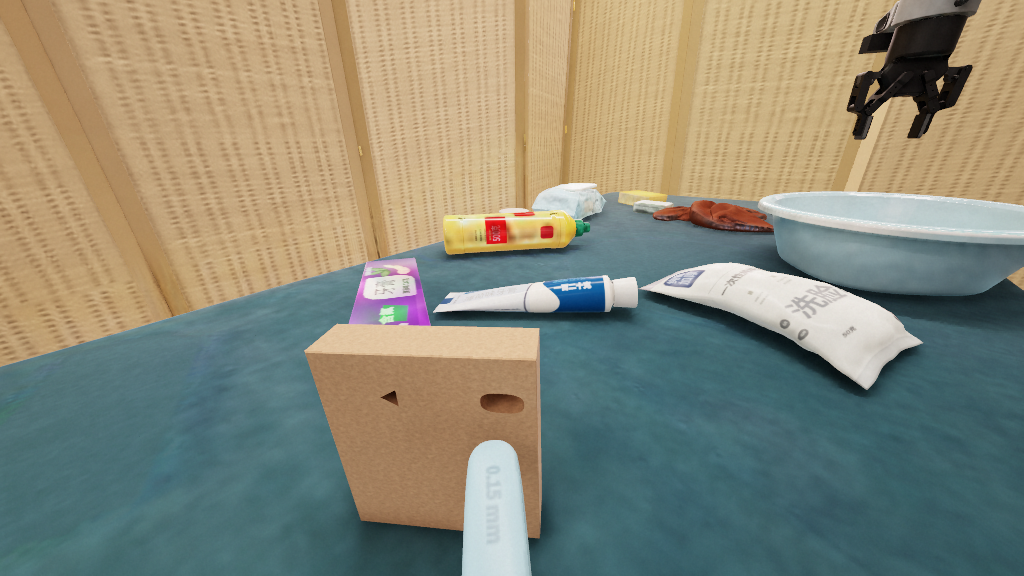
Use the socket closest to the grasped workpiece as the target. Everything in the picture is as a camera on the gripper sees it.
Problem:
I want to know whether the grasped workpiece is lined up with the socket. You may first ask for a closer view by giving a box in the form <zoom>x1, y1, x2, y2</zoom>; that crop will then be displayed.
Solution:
<zoom>370, 306, 640, 576</zoom>
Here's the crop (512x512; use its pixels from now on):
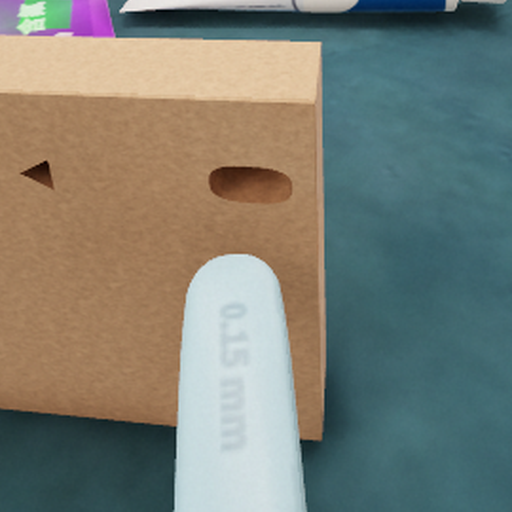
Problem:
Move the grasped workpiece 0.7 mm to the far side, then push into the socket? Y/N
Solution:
No. That move goes the wrong way. Tilt the grasped workpiece's rear end 10° left, pivoting on its leading end. Move the grasped workpiece 0.7 mm to the near side. Then guide it straight in.
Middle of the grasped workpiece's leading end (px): (233, 257)
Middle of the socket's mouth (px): (250, 185)
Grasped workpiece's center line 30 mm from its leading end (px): (234, 459)
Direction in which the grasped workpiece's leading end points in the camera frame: [-0.05, -0.42, 0.91]
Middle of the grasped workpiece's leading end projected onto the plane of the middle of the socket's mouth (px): (248, 187)
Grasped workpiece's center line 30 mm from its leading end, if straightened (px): (191, 453)
